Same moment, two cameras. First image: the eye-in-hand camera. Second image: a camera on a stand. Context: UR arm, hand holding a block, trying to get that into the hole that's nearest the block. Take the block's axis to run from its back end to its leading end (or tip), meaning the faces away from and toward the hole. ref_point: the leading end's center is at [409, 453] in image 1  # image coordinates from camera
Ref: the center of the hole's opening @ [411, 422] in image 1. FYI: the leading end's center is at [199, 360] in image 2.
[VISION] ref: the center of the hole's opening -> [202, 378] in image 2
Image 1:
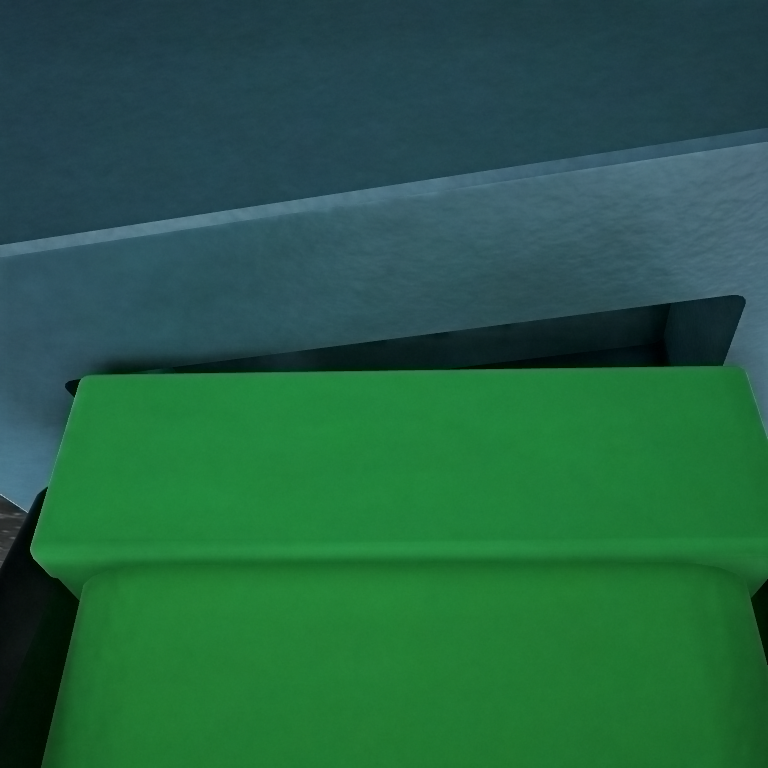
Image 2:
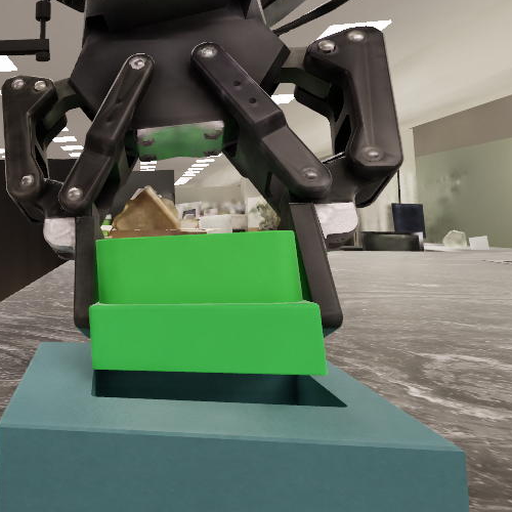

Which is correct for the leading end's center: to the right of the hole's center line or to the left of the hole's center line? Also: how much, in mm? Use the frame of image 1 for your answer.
0 mm
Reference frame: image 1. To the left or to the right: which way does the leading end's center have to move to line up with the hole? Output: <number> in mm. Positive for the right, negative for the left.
0
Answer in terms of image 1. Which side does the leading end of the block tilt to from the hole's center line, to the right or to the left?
Right
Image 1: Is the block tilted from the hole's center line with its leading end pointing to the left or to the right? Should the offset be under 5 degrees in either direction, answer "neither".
neither
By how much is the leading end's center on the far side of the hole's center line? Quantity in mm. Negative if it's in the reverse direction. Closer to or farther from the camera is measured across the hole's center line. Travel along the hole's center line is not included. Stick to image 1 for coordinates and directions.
-2
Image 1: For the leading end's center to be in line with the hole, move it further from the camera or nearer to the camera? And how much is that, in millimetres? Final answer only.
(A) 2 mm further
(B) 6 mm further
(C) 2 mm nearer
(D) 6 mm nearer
A
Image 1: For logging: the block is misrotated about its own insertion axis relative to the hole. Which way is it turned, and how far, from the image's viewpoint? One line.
clockwise 7.6 degrees
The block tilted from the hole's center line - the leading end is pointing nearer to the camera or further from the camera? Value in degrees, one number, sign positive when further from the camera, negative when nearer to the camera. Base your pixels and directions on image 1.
5.3
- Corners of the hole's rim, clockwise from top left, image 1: [58, 381], [749, 292], [690, 454], [188, 507]
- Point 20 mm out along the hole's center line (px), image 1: [422, 596]
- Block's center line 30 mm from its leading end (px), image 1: [412, 749]
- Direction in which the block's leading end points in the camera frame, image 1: [0.01, -0.82, 0.58]
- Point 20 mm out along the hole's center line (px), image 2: [199, 312]
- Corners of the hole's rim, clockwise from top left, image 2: [94, 357], [295, 364], [350, 407], [90, 396]
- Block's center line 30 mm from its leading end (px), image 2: [191, 263]
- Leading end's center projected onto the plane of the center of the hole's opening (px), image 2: [200, 376]
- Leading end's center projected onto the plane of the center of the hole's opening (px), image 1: [407, 414]
